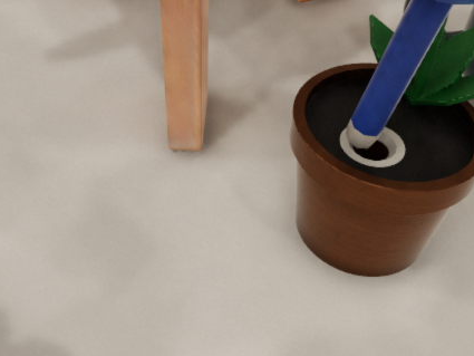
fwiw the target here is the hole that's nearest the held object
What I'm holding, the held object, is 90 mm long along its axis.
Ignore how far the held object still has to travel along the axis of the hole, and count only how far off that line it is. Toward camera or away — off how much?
3.1 mm toward the camera.
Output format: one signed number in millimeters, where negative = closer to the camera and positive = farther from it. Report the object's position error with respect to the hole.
-3.1
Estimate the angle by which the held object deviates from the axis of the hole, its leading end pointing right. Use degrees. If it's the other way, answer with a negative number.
-10
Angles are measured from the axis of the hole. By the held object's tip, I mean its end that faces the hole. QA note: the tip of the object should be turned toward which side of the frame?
Right
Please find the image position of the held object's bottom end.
[358, 139]
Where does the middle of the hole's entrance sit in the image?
[372, 143]
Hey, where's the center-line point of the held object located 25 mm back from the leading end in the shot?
[388, 82]
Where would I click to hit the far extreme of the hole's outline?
[376, 130]
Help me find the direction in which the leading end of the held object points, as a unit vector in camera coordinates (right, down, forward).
[-0.25, 0.68, 0.69]
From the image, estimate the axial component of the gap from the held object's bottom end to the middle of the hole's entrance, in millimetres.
3.0
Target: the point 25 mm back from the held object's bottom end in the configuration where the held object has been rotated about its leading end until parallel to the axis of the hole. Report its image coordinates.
[374, 77]
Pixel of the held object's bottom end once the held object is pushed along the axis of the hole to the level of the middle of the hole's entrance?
[357, 146]
